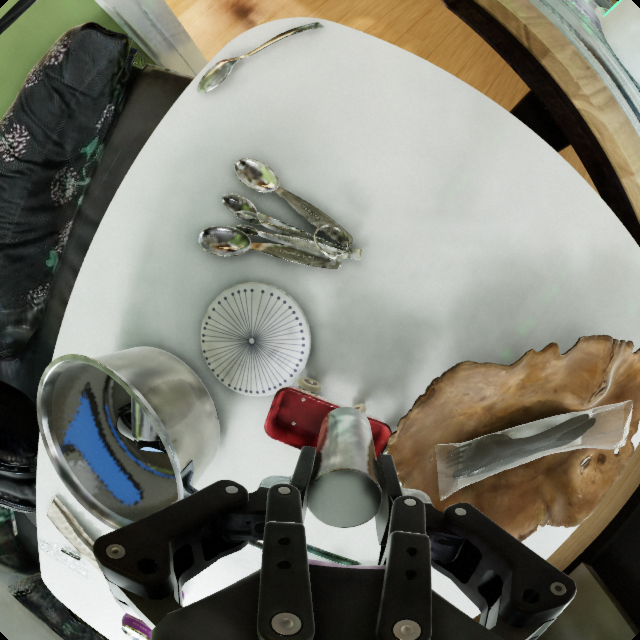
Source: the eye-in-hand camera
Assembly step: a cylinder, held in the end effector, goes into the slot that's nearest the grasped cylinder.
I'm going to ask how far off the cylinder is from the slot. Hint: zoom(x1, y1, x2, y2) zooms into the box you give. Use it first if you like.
zoom(160, 290, 490, 620)
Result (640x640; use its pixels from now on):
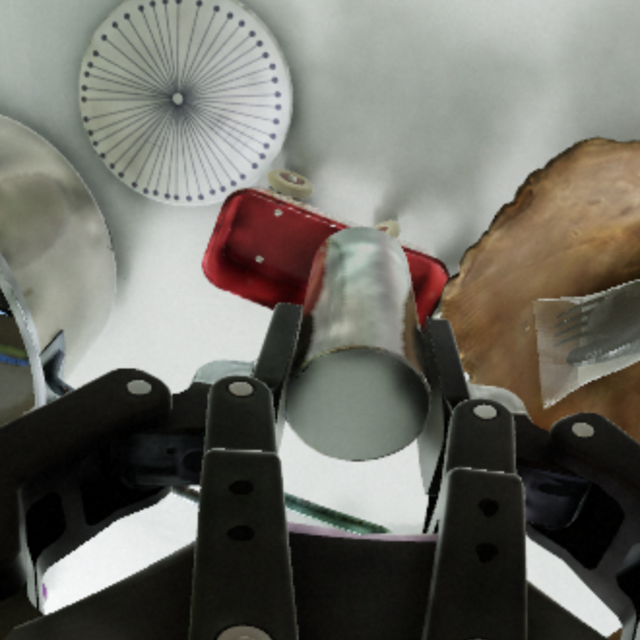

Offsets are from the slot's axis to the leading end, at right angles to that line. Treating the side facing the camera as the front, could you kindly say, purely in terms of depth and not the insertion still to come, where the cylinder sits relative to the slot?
In front of it

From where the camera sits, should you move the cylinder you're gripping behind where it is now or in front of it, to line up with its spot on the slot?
Behind

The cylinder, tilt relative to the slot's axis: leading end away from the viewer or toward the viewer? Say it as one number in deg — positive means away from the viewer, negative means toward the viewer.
2.9

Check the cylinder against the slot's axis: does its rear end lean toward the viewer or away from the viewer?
toward
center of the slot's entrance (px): (324,276)
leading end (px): (360,270)
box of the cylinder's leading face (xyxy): [312, 225, 407, 312]
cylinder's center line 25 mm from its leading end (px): (359,302)
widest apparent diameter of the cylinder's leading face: 96 px
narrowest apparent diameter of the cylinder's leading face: 86 px
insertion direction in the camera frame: [0.09, -0.09, 0.99]
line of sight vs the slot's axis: 26.2°
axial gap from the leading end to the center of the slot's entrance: 37.7 mm
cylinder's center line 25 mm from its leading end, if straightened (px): (359,305)
